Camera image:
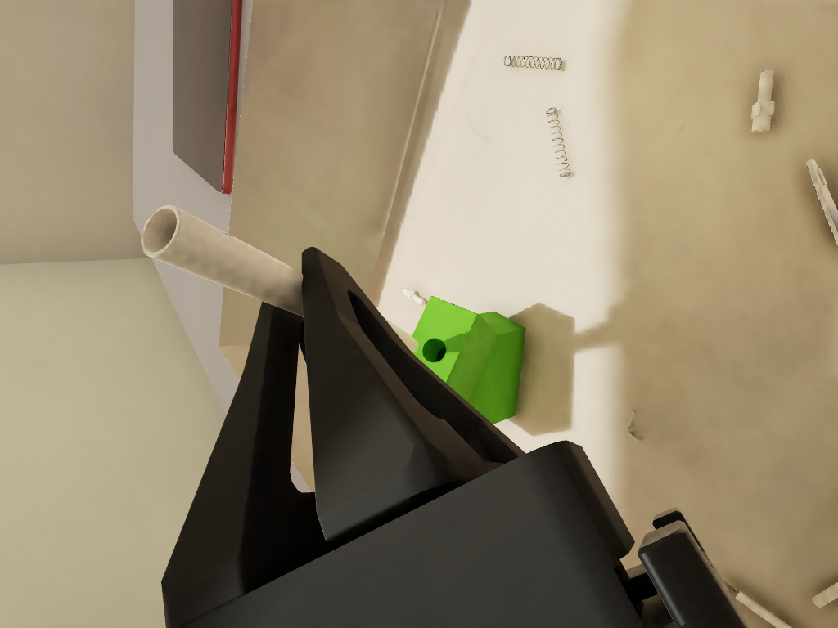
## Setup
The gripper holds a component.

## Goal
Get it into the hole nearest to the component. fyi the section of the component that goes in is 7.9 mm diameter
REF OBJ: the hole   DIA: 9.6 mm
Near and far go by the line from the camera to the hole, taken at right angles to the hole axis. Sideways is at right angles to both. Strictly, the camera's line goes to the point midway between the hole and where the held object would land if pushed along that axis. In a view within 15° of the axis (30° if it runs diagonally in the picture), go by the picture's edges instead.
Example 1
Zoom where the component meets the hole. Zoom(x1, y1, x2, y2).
zoom(370, 310, 470, 410)
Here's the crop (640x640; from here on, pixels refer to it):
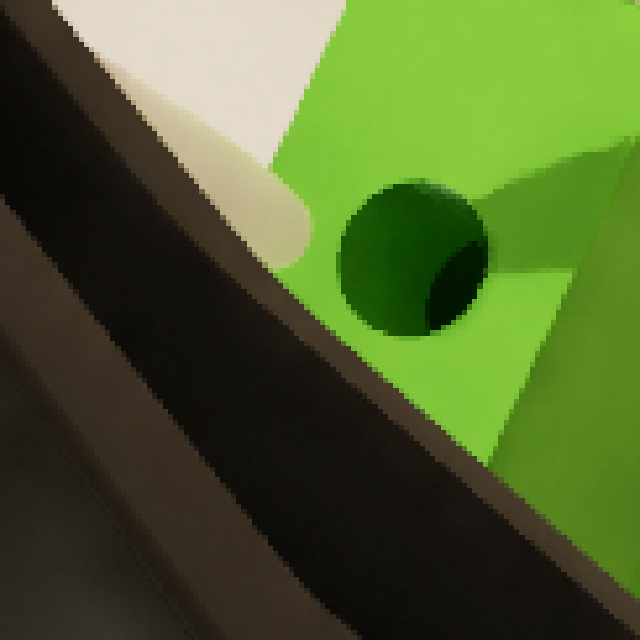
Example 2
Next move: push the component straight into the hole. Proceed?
No. Swing the component's rear end 2° up in the image and 3° closer to the camera, pivoting on its leading end. Move the component 2.6 mm up in the image and 3.9 mm closer to the camera. Then guide it straight in.
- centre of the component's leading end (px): [279, 232]
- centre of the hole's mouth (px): [412, 258]
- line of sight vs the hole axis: 23°
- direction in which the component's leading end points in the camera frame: [0.42, 0.26, 0.87]
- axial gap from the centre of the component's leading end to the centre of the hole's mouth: 9.8 mm
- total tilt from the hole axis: 4°
